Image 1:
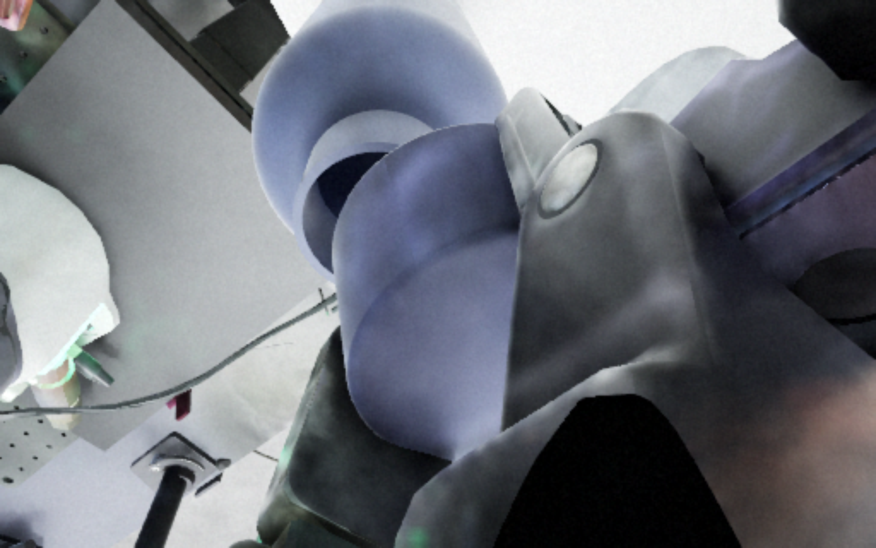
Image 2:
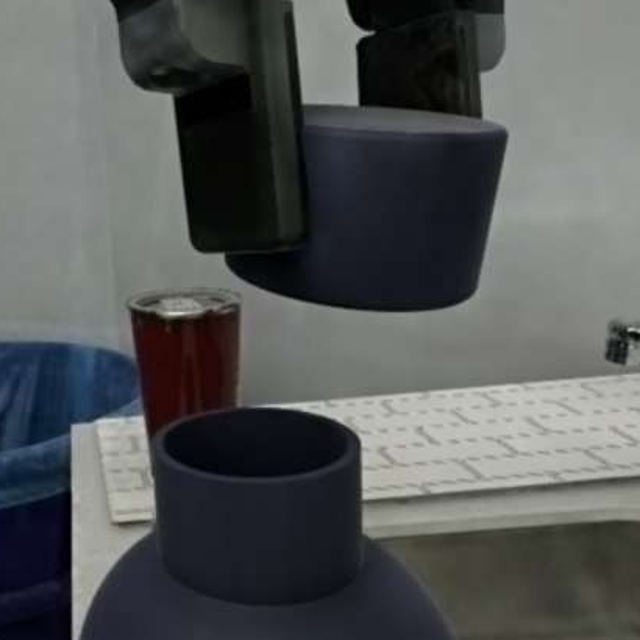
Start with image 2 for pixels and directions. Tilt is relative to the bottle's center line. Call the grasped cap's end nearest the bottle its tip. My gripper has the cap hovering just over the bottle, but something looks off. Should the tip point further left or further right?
Further right.

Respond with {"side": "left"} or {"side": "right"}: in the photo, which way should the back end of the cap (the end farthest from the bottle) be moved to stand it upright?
{"side": "left"}

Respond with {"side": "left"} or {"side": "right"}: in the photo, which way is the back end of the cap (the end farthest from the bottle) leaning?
{"side": "right"}

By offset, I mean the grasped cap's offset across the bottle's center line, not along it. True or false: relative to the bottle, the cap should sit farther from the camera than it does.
False

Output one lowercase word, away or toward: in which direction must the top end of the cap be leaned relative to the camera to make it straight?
away

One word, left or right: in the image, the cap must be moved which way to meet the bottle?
left

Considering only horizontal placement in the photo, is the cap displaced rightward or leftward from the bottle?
It's displaced rightward.

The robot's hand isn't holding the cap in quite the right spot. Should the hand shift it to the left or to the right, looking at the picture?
It should shift it to the left.
